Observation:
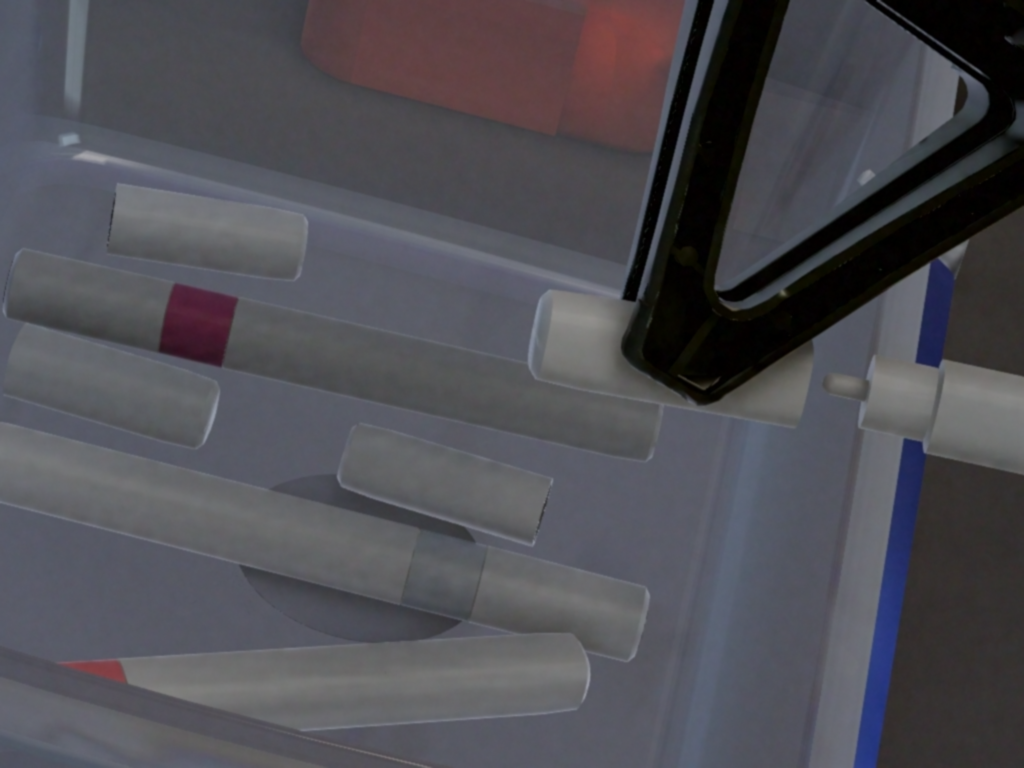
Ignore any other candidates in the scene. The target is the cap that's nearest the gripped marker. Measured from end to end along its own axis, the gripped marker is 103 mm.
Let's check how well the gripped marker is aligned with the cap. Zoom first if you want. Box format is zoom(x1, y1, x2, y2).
zoom(694, 260, 1024, 590)
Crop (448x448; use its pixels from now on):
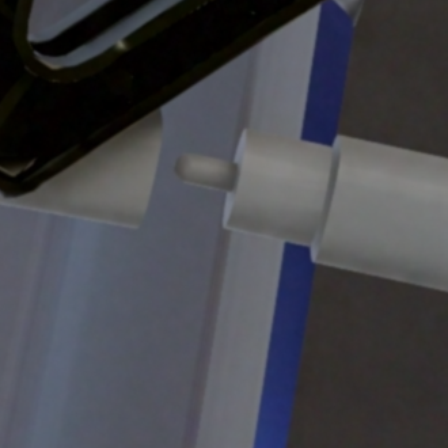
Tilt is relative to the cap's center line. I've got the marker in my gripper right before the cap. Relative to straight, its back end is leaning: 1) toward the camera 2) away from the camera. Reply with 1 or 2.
1
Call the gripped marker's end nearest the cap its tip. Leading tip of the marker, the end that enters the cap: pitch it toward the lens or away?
Toward the lens
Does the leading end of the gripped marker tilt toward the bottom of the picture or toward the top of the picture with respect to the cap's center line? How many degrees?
2° up
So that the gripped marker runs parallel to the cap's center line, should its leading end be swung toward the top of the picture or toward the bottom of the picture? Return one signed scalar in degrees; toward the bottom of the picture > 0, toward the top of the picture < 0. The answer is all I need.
2
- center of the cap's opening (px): [145, 164]
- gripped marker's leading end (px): [174, 165]
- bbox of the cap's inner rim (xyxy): [131, 110, 159, 217]
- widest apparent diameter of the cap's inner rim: 108 px
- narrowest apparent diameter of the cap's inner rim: 20 px
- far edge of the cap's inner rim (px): [135, 162]
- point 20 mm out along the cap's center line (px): [336, 198]
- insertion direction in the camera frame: [-0.98, -0.17, -0.11]
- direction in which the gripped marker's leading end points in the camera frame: [-0.98, -0.21, 0.00]
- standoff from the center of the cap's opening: 2.9 mm
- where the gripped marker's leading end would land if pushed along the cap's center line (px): [146, 160]
